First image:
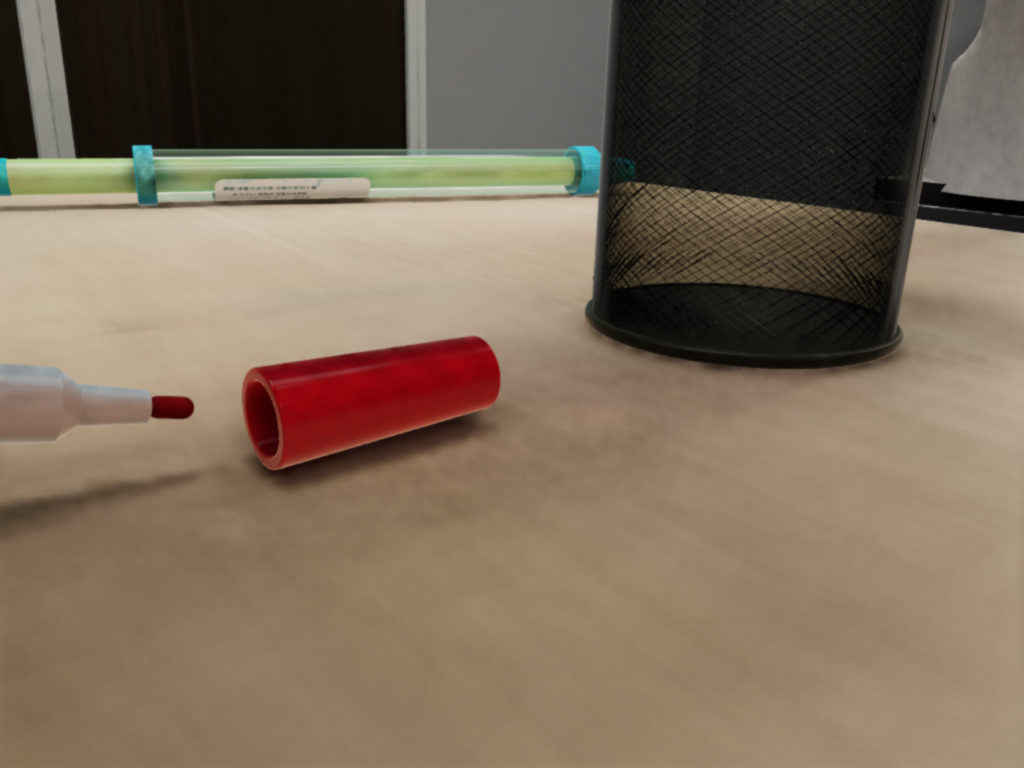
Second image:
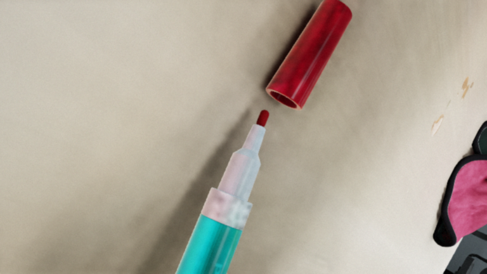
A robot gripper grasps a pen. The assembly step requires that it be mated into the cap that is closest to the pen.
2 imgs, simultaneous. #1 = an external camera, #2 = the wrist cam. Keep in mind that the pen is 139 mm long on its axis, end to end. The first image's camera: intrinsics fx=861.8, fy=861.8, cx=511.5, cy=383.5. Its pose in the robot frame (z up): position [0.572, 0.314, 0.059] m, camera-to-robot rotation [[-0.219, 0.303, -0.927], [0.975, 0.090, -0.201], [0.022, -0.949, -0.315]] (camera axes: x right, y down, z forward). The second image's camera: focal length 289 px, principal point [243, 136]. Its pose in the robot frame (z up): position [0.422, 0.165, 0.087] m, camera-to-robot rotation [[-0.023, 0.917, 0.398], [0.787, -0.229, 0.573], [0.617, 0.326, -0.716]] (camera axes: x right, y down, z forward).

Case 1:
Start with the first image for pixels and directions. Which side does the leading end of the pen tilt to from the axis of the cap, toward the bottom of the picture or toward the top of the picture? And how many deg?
Down, 13 degrees

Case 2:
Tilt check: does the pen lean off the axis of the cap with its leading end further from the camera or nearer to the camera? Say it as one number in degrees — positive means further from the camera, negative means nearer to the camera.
4

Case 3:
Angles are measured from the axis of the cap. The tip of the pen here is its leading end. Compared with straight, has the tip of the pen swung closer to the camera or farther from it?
farther

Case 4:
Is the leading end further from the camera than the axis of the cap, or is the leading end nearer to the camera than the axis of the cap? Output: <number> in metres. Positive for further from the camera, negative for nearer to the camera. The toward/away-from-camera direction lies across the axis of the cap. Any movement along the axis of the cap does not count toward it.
0.0059

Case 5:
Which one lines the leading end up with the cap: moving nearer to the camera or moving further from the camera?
Nearer
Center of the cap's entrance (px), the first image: [261, 419]
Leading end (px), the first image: [193, 407]
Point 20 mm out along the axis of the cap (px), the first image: [130, 448]
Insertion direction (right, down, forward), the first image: [0.78, -0.19, 0.59]
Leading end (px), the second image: [266, 110]
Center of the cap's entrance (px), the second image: [283, 99]
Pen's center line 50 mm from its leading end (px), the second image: [214, 239]
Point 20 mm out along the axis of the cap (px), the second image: [257, 142]
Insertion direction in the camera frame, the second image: [0.52, -0.86, 0.05]
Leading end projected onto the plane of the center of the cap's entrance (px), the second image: [277, 92]
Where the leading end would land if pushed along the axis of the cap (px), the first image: [243, 397]

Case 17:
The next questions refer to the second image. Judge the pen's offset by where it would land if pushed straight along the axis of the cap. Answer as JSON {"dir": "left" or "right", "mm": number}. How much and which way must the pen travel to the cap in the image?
{"dir": "right", "mm": 3.6}
